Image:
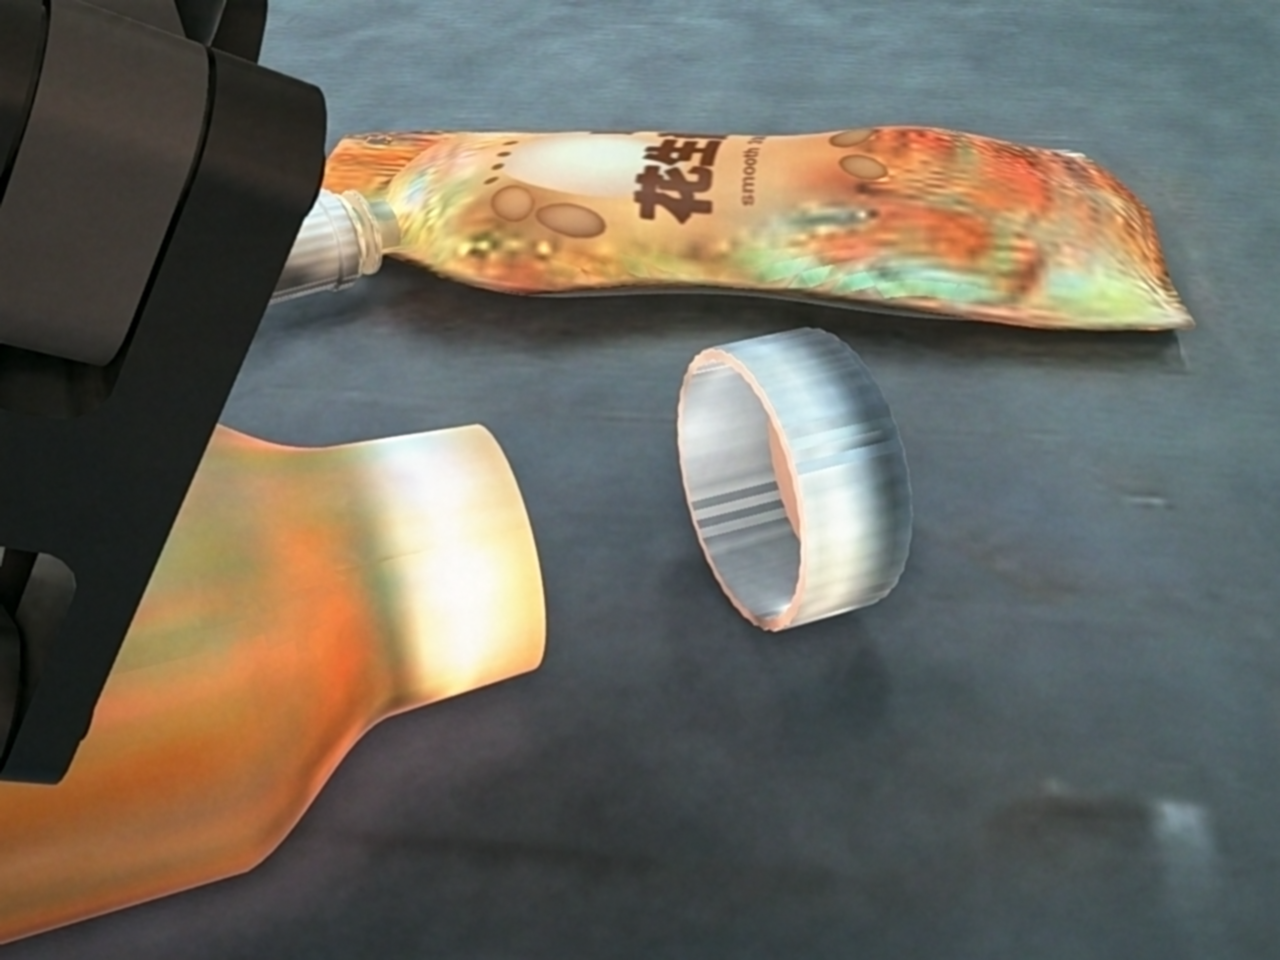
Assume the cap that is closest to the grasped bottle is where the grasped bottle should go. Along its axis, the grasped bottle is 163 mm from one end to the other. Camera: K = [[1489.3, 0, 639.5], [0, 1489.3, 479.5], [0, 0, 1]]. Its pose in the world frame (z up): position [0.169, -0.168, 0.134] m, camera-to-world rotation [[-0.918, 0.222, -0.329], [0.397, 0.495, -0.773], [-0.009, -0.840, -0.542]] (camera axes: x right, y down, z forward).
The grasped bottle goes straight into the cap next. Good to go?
Yes. It's lined up and straight, so guide it straight in.
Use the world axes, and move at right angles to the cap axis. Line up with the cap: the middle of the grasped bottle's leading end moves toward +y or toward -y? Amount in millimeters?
0.4 mm -y
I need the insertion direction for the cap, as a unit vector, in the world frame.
[-1.00, 0.00, 0.00]
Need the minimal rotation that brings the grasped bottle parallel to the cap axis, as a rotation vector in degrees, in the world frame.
[0, 1, 0]
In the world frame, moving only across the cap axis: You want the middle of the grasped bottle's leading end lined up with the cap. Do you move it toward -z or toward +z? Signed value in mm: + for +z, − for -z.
-0.6
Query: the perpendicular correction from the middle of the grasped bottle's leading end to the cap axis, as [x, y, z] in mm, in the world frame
[0.0, -0.4, -0.6]
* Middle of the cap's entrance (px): [737, 490]
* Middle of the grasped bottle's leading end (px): [501, 547]
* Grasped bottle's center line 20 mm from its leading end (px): [351, 582]
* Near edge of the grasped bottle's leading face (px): [533, 539]
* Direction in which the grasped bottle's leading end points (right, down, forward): [0.92, -0.21, 0.34]
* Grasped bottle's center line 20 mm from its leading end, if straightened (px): [352, 584]
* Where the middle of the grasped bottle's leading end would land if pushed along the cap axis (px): [738, 488]
